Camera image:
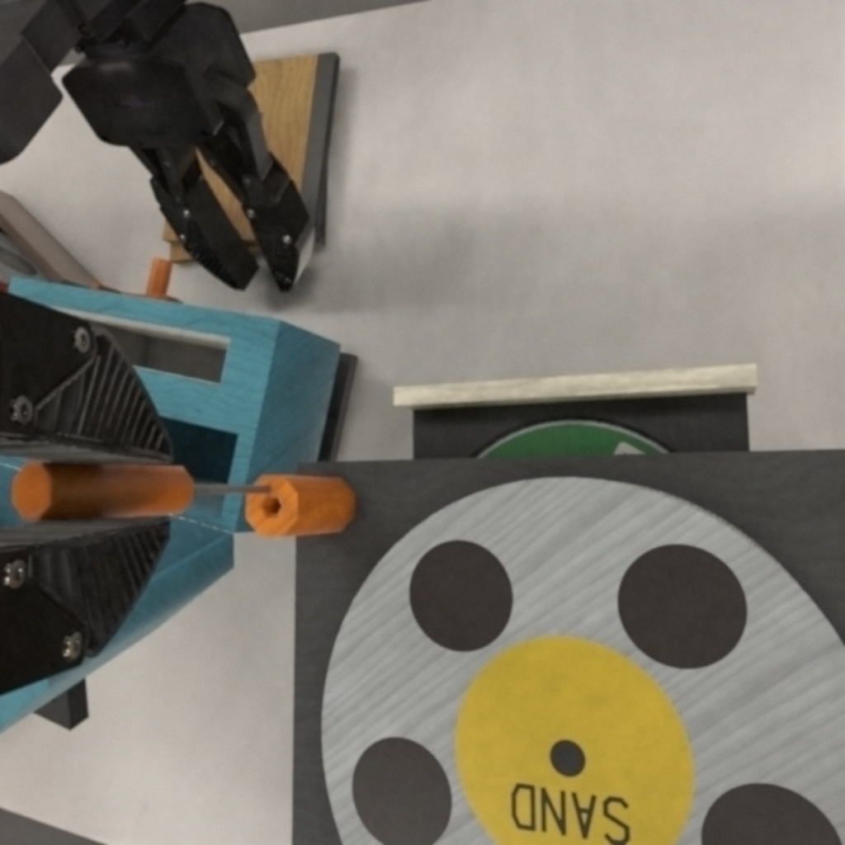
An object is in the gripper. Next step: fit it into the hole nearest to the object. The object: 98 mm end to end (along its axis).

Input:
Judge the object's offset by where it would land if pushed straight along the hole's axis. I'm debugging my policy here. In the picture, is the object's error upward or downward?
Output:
Upward
